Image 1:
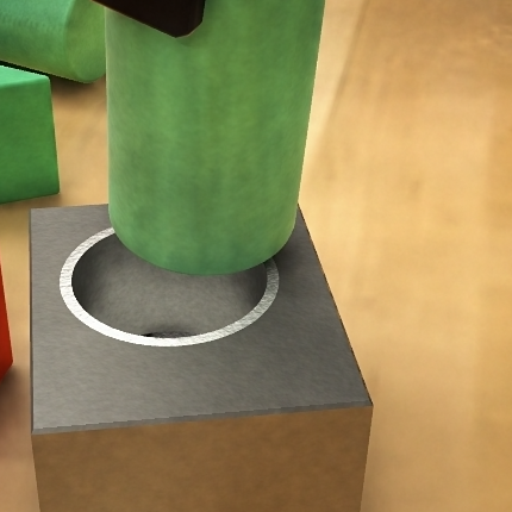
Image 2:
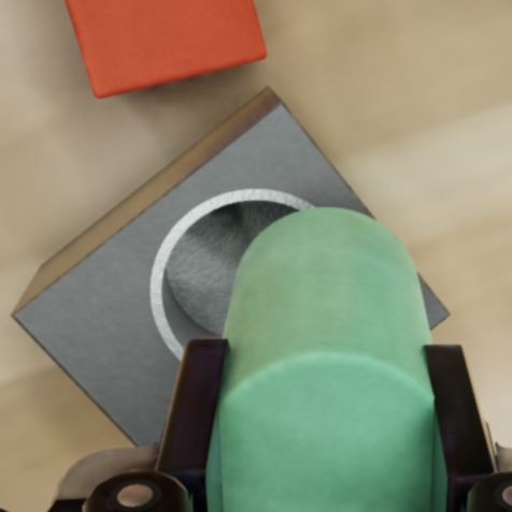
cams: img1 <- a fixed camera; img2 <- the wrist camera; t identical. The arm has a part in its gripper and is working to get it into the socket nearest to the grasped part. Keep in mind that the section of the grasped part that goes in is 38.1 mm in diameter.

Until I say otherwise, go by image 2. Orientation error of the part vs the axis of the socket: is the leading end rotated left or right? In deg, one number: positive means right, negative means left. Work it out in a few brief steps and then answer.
Leading end at x=327, y=294
50 mm back along its center line: x=327, y=402
If it were straight, that would be at x=362, y=369
The difference has a component of 35.1 px left
At about 6.11 px/mm, that's 35.1 / 6.11 = 5.7 mm
Its rear end leans asin(5.7 / 50) = 7° that way, so its leading end points right
=> 7

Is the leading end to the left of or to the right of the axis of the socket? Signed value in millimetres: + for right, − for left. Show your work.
Leading end at x=327, y=294, socket at x=256, y=291
Gap along the axis ≈ 7.0 mm
Pushed straight in, it lands at x=323, y=286
Its miss has a component of 67.2 px right
Scale that way ≈ 4.76 px/mm
Offset = 67.2 / 4.76 = 14.1 mm
=> 14.1

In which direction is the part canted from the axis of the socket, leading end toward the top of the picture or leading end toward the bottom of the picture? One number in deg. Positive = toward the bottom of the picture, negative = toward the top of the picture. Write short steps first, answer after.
Leading end at x=327, y=294
50 mm back along its center line: x=327, y=402
If it were straight, that would be at x=362, y=369
The difference has a component of 31.8 px toward the bottom of the picture
At about 5.8 px/mm, that's 31.8 / 5.8 = 5.5 mm
Its rear end leans asin(5.5 / 50) = 6° that way, so its leading end points toward the top of the picture
=> -6

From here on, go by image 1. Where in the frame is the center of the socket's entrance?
x=169, y=276

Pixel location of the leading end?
x=202, y=212

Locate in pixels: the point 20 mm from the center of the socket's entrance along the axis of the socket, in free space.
x=167, y=190

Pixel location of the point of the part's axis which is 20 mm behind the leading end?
x=206, y=134

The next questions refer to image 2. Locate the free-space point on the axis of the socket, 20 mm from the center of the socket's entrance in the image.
x=262, y=317

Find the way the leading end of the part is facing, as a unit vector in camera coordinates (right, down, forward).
[-0.07, -0.35, 0.93]

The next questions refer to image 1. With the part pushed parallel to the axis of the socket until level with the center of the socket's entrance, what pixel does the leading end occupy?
x=202, y=240

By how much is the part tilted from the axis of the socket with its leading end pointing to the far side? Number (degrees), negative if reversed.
9

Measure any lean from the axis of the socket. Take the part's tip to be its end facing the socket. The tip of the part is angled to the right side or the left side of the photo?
It is angled to the left side.

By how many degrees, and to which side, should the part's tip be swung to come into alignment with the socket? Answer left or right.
2 degrees, right
